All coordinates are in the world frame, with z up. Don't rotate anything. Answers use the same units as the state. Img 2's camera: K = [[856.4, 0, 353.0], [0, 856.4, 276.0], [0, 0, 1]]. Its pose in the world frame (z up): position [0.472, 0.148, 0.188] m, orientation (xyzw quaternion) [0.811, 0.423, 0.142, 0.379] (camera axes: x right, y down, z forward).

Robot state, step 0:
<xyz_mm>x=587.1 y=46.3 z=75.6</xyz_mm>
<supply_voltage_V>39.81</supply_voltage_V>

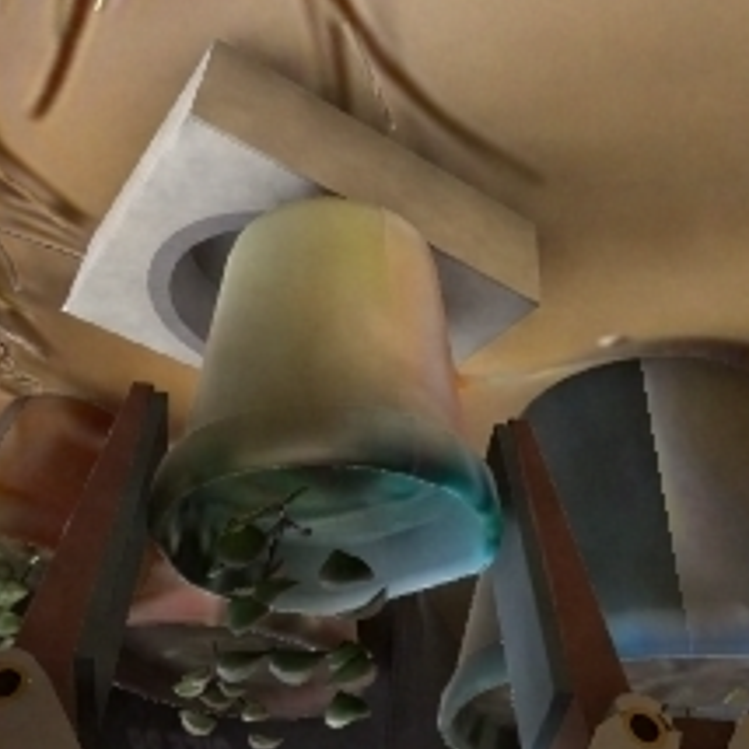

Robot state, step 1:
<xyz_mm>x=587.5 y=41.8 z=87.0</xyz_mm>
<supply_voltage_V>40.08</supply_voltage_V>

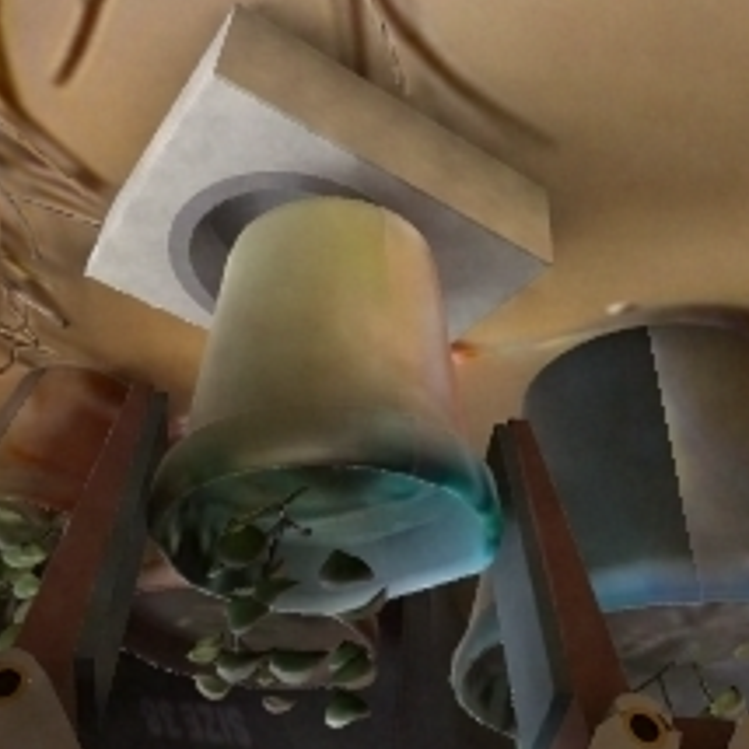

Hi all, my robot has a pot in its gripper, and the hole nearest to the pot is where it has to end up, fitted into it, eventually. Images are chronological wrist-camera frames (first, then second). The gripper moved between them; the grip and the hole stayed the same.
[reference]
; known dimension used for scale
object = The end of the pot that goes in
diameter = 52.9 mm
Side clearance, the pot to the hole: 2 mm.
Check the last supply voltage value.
40.08 V
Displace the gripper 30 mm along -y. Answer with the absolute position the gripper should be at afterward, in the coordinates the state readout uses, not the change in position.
x=587.5 y=11.8 z=87.0
